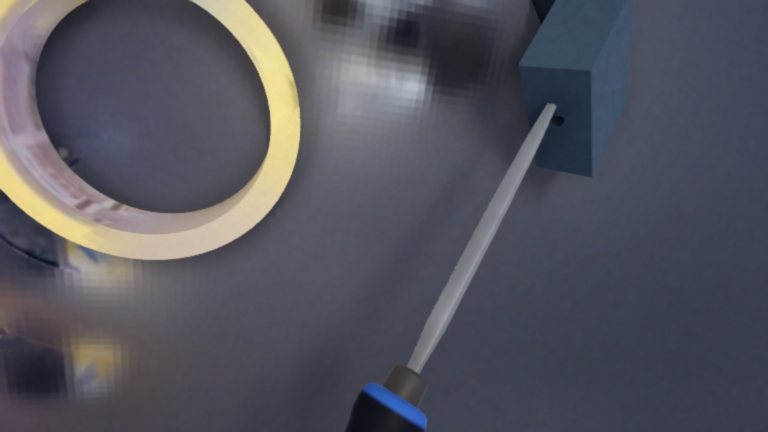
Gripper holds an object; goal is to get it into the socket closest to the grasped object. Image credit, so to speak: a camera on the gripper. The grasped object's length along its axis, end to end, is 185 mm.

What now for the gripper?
Shift the object 4.0 mm to the right and 11.3 mm further from the camera. Then slide it straight in.
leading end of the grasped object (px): [550, 106]
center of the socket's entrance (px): [557, 121]
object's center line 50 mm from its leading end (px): [484, 232]
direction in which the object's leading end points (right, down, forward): [0.50, -0.80, 0.32]
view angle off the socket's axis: 51 degrees
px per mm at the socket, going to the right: 3.0
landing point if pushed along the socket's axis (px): [556, 95]
